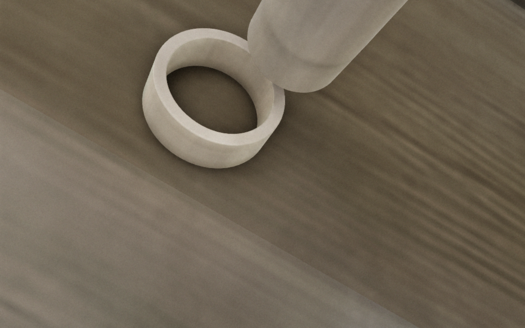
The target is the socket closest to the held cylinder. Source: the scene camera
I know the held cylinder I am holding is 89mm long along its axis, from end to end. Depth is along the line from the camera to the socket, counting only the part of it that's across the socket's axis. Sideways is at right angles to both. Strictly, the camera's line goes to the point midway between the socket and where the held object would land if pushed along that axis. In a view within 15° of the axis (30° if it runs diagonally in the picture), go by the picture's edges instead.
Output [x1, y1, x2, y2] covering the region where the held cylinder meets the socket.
[170, 0, 480, 310]
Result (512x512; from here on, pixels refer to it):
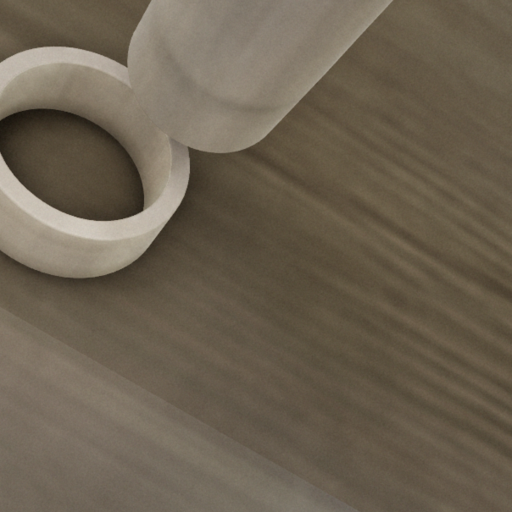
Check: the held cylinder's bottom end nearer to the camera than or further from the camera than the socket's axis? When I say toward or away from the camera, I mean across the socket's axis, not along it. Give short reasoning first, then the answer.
Leading end at (205, 76), socket at (85, 138)
Gap along the axis ≈ 13.1 mm
Pushed straight in, it lands at (176, 120)
Its miss has a component of 64.0 px further from the camera
Scale that way ≈ 4.13 px/mm
Offset = 64.0 / 4.13 = 15.5 mm
So: further
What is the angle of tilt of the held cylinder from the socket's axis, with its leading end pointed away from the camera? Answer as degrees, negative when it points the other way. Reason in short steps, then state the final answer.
If it were straight, the held cylinder would be seen about 47° from end-on
It's seen about 36° from end-on
Its upper end leans 47 - 36 = 11° nearer to the camera, so its leading end points further from the camera
So: 11
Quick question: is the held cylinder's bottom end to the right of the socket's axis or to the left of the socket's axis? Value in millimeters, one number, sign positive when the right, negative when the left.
12.2
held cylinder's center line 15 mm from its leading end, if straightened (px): (244, 19)
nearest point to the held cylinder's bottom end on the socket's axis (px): (110, 93)
